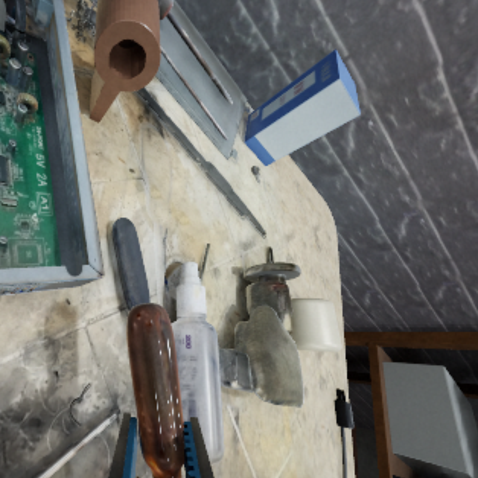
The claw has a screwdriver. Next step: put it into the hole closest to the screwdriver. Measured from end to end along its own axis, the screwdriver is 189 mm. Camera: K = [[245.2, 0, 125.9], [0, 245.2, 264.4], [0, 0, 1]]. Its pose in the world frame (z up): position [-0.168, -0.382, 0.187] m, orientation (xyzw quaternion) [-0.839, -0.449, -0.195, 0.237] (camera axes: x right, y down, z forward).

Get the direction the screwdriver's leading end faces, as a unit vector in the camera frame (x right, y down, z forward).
[-0.11, -0.97, 0.23]
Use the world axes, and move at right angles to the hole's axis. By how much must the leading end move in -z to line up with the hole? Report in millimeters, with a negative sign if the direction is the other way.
9.9
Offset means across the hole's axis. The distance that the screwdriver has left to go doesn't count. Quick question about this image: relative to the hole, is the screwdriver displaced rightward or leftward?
It's displaced rightward.
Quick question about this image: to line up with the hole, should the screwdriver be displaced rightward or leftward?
It should be displaced leftward.
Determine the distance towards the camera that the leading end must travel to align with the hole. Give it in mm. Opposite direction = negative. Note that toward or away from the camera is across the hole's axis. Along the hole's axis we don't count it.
-4.0
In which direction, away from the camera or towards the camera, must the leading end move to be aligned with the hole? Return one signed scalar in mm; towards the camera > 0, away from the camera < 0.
-4.0
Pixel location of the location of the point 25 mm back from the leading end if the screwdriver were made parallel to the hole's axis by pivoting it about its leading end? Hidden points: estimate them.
[145, 352]
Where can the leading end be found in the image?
[145, 303]
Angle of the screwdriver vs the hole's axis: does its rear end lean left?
No
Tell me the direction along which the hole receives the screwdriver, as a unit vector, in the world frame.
[-0.78, 0.63, 0.00]
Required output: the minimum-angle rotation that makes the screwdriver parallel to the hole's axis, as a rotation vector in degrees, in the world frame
[1, 1, -7]
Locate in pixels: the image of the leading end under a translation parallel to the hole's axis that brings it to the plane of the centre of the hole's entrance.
[142, 54]
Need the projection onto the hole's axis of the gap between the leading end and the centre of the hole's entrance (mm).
183.5
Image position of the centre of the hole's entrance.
[127, 61]
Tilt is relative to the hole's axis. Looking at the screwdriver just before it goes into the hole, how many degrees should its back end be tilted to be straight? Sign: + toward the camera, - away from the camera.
+3°
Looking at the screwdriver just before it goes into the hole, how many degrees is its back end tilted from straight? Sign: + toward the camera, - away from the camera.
-3°
